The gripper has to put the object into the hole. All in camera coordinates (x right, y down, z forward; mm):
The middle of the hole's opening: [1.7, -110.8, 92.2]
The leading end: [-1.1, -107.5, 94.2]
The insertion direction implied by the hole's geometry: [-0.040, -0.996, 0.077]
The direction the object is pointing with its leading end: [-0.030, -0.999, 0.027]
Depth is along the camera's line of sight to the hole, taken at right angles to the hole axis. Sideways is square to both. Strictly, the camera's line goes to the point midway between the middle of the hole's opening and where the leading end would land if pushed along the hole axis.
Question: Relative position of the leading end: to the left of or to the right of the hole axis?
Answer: Left
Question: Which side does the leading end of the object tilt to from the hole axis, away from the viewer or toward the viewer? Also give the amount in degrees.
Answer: 3 degrees toward
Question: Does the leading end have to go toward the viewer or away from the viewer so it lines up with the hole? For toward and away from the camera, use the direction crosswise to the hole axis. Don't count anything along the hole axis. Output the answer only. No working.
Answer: Toward
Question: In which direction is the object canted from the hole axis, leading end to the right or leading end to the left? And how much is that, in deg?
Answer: 1 degree right
